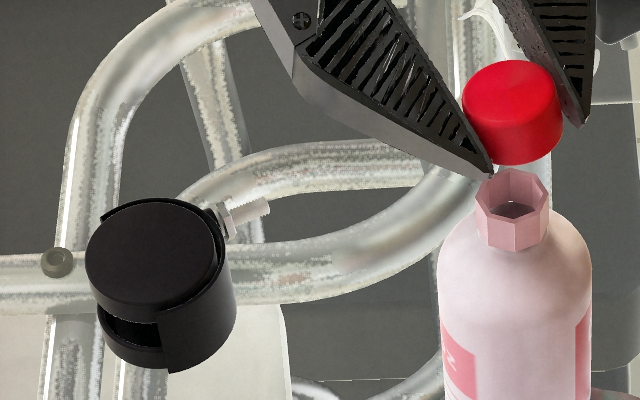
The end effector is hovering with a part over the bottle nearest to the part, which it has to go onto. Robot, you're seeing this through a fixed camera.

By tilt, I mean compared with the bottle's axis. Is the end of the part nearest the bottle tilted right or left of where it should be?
right
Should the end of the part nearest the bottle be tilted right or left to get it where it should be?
left
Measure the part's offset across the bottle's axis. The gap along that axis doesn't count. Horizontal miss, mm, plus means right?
1.6 mm
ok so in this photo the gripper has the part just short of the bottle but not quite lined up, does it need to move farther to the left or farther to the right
farther to the left
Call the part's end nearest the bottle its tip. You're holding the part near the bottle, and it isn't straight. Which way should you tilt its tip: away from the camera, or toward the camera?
away
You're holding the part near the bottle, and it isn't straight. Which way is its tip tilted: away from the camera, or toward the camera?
toward
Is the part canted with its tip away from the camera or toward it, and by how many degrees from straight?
Tip toward the camera, 3°
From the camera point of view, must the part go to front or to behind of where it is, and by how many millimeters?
To behind, 1.9 mm
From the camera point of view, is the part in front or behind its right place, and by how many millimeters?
In front, 1.9 mm
